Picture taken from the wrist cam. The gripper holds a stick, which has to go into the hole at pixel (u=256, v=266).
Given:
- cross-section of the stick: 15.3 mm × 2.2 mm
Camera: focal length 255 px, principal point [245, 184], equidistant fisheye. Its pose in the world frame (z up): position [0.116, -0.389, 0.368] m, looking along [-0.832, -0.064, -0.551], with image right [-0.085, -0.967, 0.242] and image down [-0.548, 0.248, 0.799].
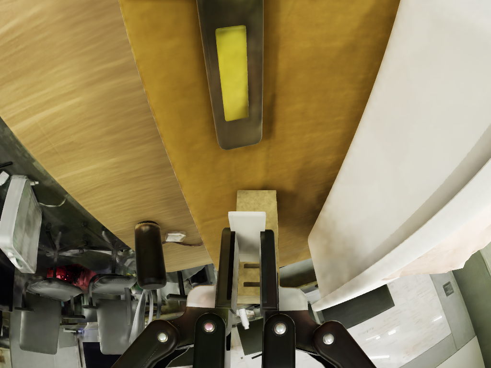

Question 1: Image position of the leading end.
[250, 260]
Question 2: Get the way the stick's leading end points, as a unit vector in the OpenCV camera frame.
[0.03, 0.61, 0.80]
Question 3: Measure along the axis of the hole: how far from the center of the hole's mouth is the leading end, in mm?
Hard to tell at this size: roughly 13 to 31 mm. A closer look would settle it.
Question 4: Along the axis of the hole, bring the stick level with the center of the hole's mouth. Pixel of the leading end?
[250, 270]
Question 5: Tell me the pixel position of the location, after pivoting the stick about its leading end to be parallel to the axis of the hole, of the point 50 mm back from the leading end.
[248, 225]
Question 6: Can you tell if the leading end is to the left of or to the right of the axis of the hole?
left
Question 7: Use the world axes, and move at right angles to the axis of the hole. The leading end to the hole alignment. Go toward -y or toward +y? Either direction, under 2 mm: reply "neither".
-y
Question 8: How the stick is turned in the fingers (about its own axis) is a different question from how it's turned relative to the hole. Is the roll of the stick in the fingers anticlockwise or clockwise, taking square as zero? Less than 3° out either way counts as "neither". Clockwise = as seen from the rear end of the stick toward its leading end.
neither
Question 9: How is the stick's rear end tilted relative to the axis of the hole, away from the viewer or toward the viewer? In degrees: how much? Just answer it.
away, 3.1°
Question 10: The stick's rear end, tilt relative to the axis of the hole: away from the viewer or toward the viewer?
away
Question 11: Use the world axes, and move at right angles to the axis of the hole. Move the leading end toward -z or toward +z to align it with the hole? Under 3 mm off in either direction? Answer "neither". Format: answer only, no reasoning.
neither
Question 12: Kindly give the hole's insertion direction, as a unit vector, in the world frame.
[-1.00, 0.06, 0.00]
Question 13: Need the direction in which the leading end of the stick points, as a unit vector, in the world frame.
[-1.00, 0.07, 0.05]
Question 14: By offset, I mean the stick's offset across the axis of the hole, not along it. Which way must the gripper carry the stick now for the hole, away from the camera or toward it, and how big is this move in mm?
Away from the camera, 2.9 mm.
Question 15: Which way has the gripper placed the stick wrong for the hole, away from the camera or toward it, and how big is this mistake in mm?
Toward the camera, 2.9 mm.
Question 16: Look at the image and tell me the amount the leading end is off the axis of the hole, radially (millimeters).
4.8 mm
